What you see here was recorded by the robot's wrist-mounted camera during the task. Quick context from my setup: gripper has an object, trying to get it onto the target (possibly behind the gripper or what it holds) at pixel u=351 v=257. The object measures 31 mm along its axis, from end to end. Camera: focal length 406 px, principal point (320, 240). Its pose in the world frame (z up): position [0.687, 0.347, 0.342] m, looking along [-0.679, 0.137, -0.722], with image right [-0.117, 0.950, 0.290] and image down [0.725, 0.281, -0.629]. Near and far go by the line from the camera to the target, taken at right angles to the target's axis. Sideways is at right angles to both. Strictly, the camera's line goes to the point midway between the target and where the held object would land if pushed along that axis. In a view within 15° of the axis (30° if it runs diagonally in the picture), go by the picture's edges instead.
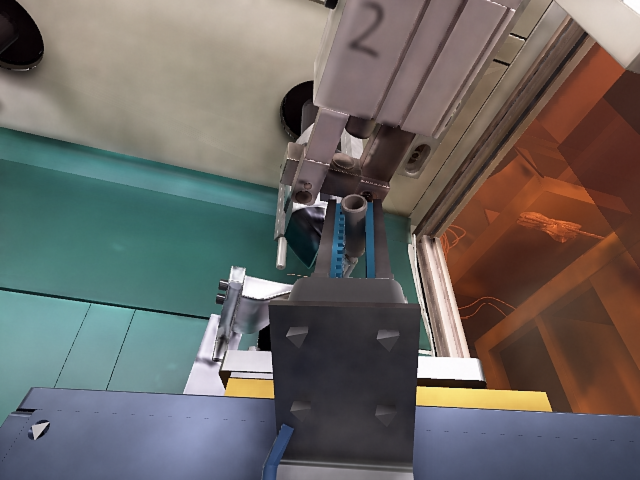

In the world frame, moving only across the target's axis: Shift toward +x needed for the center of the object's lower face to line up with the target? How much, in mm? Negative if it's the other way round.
0.8

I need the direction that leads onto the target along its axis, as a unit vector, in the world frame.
[0.00, 0.00, -1.00]

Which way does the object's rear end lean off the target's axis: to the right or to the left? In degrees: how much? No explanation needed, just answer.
20° left

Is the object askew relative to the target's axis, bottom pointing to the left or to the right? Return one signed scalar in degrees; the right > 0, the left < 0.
20

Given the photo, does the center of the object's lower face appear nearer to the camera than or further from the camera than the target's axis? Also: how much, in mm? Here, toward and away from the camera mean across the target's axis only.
0.7 mm further

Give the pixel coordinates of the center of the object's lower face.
(355, 250)

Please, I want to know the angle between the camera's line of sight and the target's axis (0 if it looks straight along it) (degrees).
44

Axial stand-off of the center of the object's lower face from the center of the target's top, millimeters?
4.6 mm

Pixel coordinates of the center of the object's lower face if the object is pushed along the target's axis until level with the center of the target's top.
(351, 255)

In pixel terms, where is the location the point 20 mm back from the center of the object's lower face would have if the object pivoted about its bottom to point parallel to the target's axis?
(371, 222)
